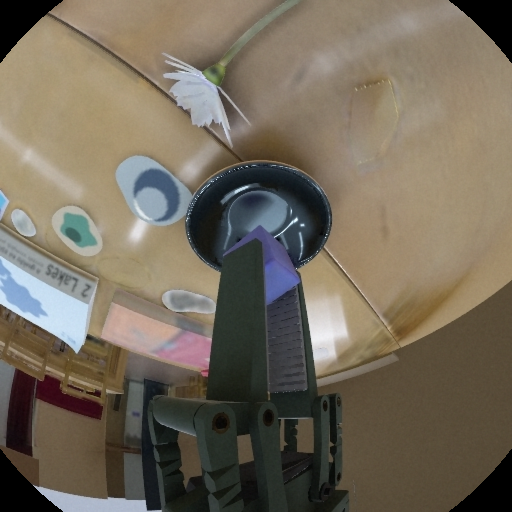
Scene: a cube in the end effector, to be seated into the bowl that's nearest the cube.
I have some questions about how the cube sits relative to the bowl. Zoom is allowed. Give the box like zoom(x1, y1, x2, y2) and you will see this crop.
zoom(110, 30, 400, 320)
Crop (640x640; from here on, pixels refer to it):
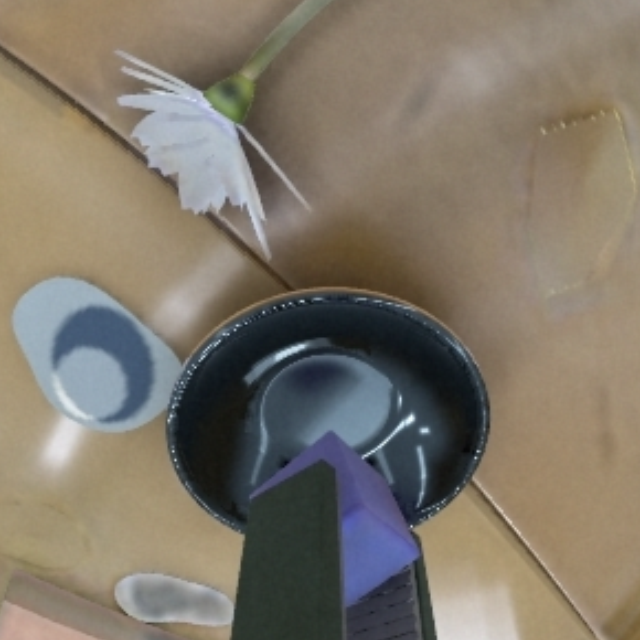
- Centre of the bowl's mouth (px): [331, 450]
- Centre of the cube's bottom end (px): [319, 487]
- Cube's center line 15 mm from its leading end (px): [332, 525]
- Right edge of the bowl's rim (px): [484, 439]
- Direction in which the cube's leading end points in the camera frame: [-0.22, -0.67, 0.71]
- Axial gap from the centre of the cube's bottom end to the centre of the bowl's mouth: 14 mm
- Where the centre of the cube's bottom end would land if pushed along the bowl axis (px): [317, 454]
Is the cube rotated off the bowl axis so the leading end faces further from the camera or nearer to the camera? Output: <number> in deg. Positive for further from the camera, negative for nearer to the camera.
3
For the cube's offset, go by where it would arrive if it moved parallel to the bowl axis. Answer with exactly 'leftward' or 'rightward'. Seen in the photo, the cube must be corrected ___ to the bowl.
rightward
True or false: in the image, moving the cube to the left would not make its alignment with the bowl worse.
False
